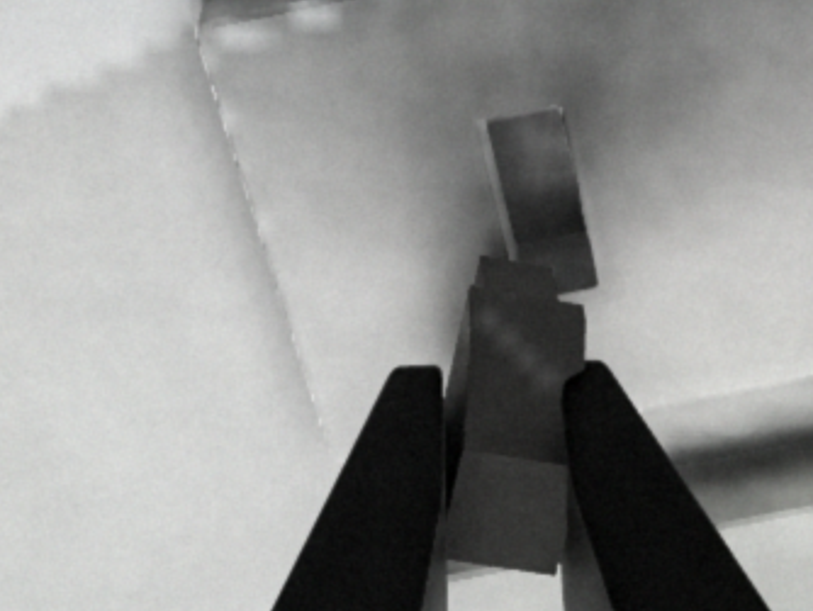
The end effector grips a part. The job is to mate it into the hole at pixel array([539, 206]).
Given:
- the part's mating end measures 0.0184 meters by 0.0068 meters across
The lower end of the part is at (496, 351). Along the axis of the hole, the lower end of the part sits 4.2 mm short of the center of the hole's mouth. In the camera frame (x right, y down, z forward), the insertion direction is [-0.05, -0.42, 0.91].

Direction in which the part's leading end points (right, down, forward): [-0.05, -0.30, 0.95]
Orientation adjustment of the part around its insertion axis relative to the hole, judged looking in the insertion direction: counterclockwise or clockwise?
counterclockwise
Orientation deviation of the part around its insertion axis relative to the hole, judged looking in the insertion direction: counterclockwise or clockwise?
clockwise
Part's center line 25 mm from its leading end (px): (509, 509)
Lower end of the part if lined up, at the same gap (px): (542, 230)
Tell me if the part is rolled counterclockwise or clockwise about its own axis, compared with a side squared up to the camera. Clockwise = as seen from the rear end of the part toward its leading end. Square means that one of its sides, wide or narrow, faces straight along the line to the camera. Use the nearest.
Clockwise
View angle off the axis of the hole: 31°
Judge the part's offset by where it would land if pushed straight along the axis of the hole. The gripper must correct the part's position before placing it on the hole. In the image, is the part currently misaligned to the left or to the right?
To the left
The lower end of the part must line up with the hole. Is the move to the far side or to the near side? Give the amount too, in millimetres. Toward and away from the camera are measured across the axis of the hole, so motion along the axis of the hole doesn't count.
Near side, 12.4 mm
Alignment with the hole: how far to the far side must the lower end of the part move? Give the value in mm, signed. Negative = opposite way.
-12.4
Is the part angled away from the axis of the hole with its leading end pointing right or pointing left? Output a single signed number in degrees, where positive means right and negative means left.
-1
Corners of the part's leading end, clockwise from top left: (480, 255), (553, 268), (511, 444), (440, 432)
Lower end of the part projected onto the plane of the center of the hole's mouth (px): (494, 325)
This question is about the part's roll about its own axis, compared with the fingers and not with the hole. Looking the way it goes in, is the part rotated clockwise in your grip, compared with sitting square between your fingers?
Yes
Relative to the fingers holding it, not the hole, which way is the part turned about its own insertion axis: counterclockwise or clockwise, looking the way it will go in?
Clockwise
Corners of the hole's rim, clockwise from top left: (476, 121), (560, 104), (599, 286), (519, 302)
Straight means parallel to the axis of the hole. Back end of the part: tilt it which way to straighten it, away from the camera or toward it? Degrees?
Away from the camera, 8°
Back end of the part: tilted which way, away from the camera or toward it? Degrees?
Toward the camera, 8°
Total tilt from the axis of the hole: 8°
